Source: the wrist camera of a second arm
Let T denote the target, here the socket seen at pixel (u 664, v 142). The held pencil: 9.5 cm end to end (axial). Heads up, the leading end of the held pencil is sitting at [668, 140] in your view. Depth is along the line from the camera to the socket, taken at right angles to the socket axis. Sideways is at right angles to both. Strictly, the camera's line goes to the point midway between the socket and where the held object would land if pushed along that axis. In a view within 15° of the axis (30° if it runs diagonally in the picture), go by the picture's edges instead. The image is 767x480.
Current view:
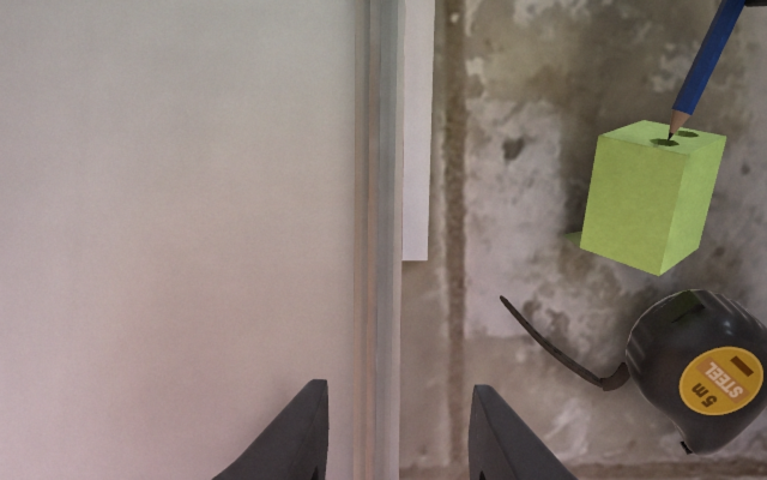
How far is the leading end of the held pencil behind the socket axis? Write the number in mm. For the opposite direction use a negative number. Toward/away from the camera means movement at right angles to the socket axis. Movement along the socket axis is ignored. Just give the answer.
-7

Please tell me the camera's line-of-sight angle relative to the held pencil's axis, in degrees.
89.8°

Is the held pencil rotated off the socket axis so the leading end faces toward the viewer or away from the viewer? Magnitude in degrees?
Toward, 13.5°

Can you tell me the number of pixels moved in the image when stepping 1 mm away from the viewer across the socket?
0.6

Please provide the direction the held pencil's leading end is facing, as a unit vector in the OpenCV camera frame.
[-0.31, 0.90, 0.29]

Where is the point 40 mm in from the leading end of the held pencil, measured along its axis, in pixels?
[718, 33]

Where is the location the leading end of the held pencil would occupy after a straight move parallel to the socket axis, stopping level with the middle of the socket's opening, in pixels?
[666, 147]

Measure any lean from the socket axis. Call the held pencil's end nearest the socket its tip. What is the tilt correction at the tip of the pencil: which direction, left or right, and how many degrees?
Right, 12.7°

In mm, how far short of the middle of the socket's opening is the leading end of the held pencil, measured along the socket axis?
3 mm

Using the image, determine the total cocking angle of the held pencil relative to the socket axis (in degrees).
18.4°
